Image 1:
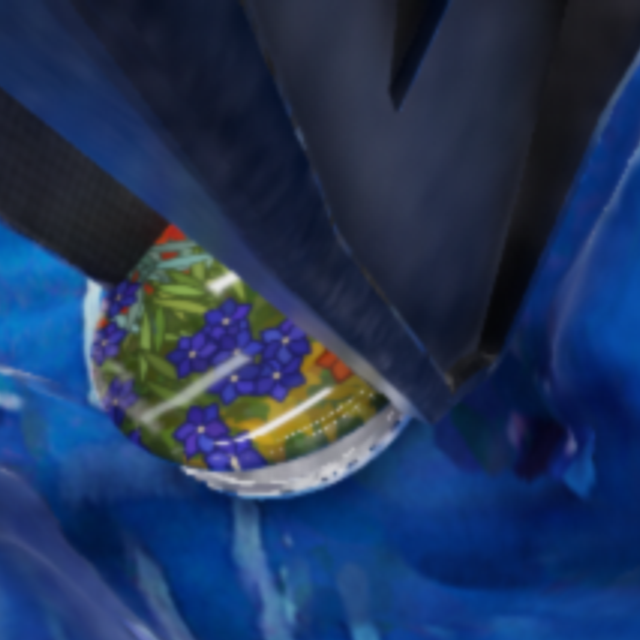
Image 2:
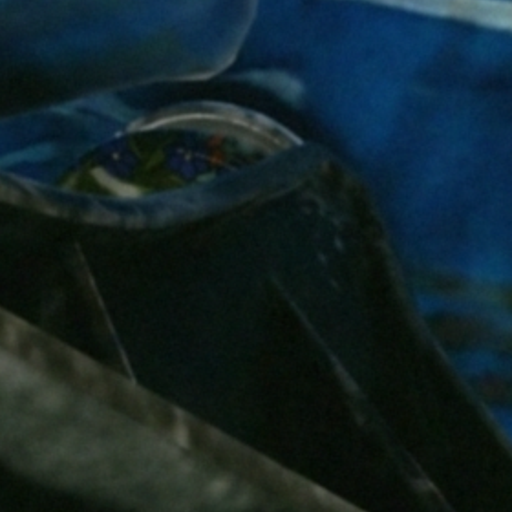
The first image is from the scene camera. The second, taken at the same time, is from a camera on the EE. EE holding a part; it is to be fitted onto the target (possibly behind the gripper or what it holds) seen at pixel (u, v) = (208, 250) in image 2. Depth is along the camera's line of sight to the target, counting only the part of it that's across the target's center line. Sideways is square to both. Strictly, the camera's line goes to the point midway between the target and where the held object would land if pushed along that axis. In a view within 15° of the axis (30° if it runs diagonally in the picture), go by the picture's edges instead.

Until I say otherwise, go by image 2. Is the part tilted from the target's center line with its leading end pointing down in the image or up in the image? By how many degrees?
up, 15.2 degrees
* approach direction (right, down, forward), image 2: [0.46, -0.31, 0.83]
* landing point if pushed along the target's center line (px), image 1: [279, 338]
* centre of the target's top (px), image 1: [274, 338]
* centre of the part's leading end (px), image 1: [257, 315]
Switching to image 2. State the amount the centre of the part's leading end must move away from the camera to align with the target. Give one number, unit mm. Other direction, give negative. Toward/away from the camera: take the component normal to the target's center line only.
-0.7
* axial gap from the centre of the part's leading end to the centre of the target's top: 6.5 mm
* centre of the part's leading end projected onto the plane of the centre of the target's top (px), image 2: [205, 254]
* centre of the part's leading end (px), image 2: [187, 269]
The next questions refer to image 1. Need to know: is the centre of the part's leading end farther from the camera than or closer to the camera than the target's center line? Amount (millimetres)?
closer, 0.6 mm
